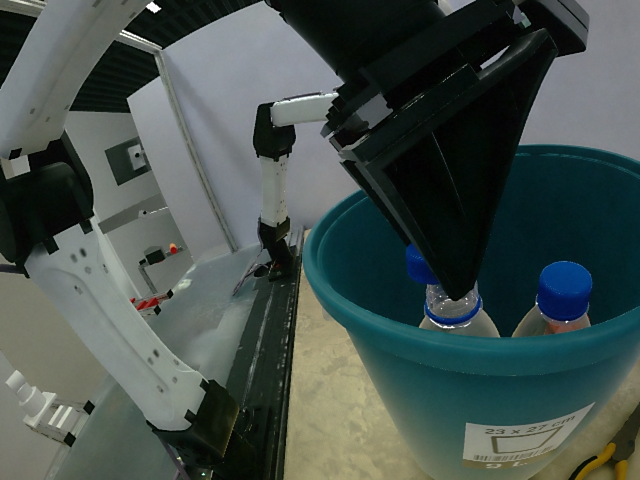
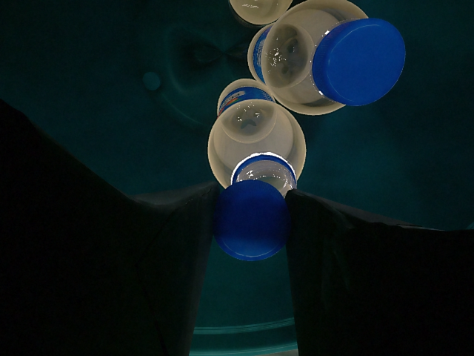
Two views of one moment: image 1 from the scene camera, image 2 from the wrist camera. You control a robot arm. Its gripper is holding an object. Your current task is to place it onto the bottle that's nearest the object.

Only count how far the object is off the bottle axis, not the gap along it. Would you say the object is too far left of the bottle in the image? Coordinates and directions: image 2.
Yes

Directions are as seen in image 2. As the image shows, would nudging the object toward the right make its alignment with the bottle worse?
No

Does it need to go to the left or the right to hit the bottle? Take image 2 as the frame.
right

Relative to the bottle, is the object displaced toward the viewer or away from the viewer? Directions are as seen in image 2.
Away from the viewer

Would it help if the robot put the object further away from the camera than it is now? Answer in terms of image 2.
No

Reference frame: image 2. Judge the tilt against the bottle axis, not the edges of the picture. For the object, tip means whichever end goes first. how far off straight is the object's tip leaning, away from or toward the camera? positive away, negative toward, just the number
+5°
